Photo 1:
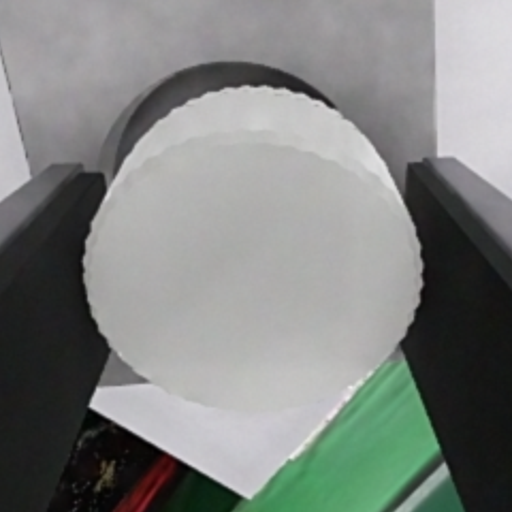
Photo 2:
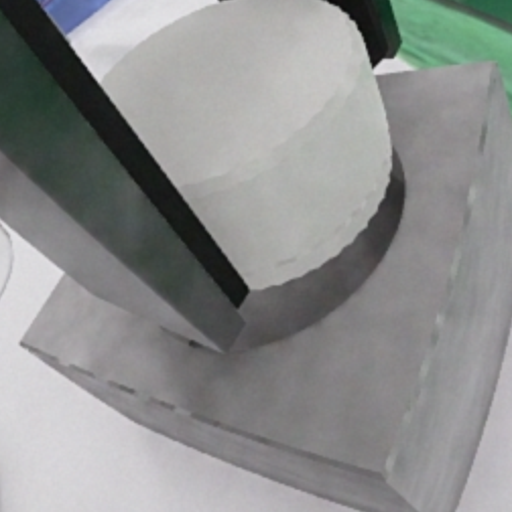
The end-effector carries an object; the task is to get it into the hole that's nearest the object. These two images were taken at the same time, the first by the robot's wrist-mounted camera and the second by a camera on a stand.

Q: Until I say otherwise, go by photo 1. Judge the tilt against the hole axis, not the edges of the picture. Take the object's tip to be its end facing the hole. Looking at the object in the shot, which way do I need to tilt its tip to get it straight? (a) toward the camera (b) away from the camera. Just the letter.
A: b
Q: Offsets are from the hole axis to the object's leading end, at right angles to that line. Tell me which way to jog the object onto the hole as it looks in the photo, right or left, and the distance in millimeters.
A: Left, 3.5 millimeters
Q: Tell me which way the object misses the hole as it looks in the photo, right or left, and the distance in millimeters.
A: Right, 3.5 millimeters
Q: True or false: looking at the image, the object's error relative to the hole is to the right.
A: True
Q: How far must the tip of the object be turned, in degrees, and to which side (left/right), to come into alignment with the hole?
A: 2.4 degrees, right
